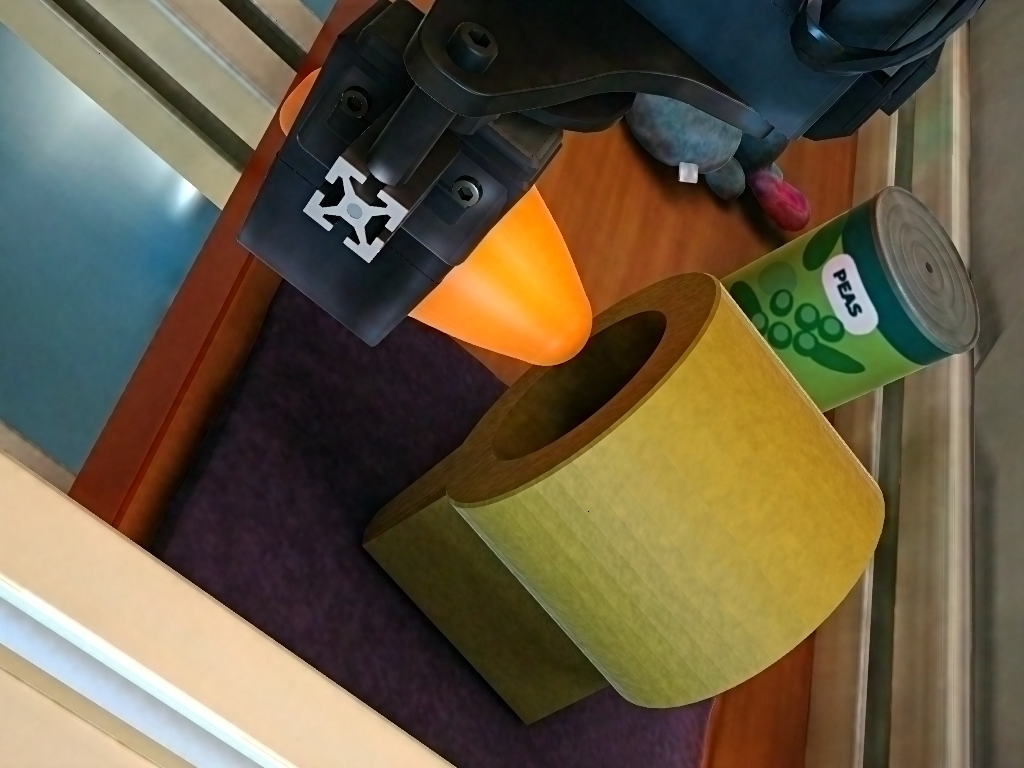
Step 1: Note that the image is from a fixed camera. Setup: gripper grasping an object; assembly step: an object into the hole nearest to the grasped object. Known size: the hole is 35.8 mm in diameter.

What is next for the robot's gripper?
Tilt the object's back end 8° to the right, pivoting on its leading end. Move the object 3.7 mm to the left and 2.5 mm away from the viewer. Then guide it straight in.
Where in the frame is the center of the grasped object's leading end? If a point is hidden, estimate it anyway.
[579, 350]
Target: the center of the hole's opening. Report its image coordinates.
[577, 383]
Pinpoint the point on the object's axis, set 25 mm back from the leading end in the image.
[463, 244]
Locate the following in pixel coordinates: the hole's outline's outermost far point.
[559, 361]
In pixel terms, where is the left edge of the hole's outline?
[491, 454]
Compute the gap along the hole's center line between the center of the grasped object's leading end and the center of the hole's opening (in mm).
4.8
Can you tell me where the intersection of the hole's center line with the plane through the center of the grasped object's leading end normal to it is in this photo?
[558, 361]
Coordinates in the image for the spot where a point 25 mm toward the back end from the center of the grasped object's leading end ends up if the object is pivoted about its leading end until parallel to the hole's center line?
[479, 229]
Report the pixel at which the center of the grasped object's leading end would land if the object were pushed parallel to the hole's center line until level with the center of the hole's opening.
[597, 372]
